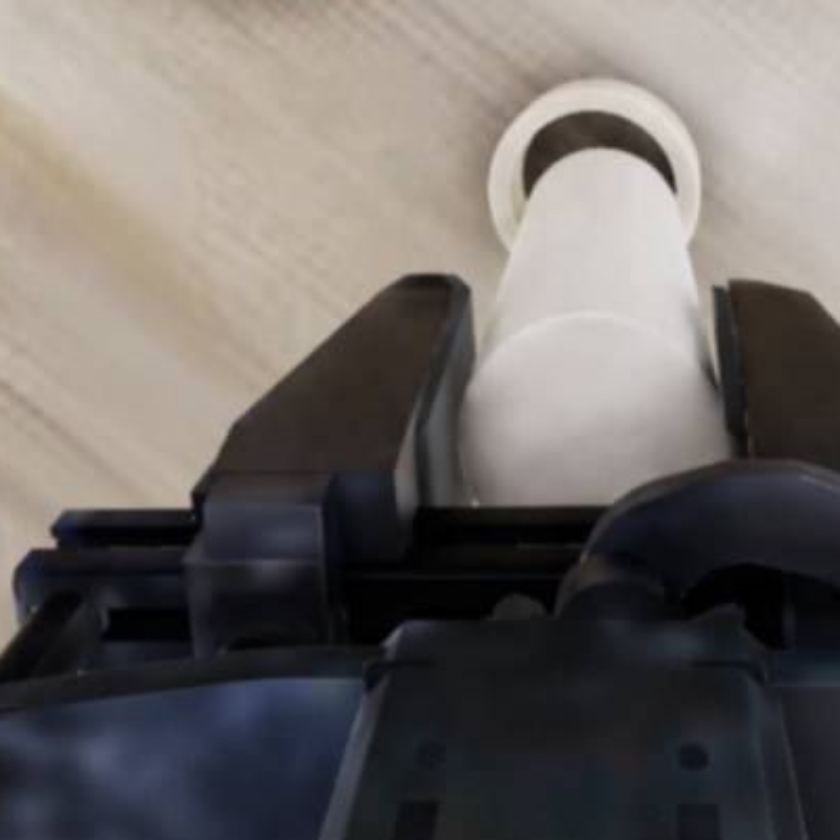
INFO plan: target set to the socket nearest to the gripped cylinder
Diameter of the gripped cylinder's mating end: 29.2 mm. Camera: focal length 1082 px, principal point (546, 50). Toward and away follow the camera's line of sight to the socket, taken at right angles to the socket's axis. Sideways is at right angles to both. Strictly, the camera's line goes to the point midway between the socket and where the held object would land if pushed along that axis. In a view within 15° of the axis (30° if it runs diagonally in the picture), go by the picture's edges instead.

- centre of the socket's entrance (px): (592, 194)
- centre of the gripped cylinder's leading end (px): (601, 223)
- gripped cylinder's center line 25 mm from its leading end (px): (599, 263)
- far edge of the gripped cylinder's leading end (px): (575, 293)
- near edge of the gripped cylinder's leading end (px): (628, 152)
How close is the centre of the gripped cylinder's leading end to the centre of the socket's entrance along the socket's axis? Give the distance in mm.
Hard to tell from nearly end-on: probably 0 to 14 mm. A look from the side would settle it.
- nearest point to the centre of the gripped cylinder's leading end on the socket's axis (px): (590, 198)
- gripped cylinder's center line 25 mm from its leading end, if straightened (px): (588, 263)
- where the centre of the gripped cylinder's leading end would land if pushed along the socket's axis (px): (603, 219)
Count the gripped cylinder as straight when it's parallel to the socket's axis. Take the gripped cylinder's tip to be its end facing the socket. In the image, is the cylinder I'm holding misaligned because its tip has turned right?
No
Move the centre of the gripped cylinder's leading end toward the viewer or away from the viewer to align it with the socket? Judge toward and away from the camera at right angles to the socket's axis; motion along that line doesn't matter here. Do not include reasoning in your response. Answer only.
toward
